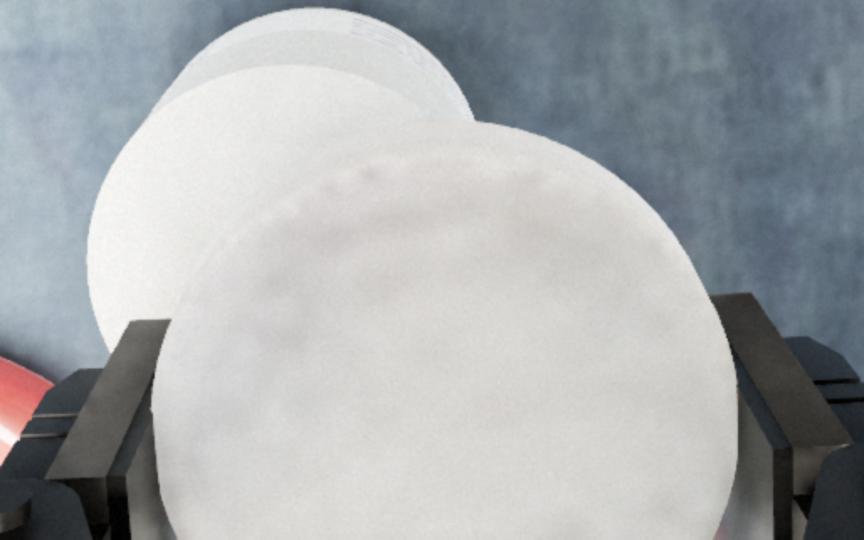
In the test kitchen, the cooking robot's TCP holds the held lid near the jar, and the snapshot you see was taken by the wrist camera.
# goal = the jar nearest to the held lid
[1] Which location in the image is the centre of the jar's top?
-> (293, 267)
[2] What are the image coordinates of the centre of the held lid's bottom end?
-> (443, 385)
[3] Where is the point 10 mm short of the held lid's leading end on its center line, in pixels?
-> (445, 435)
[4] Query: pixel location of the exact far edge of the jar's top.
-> (275, 461)
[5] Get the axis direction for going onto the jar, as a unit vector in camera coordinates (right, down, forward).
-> [0.00, -0.15, 0.99]
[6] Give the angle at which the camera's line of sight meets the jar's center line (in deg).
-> 20
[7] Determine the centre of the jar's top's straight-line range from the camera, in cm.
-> 17.4 cm
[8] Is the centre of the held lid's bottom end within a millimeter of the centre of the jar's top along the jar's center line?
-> No
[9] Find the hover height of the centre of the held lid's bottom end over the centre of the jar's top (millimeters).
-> 33.2
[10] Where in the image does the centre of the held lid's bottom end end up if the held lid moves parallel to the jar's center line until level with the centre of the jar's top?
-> (437, 268)
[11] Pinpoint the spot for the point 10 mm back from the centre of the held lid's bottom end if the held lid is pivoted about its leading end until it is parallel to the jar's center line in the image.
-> (445, 432)
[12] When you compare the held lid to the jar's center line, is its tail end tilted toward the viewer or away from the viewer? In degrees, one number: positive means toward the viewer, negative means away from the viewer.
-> -1
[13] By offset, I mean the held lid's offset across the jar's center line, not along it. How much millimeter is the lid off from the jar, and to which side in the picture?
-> 16.8 mm to the right
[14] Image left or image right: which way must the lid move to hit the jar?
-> Image left
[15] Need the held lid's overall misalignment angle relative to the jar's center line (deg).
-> 1
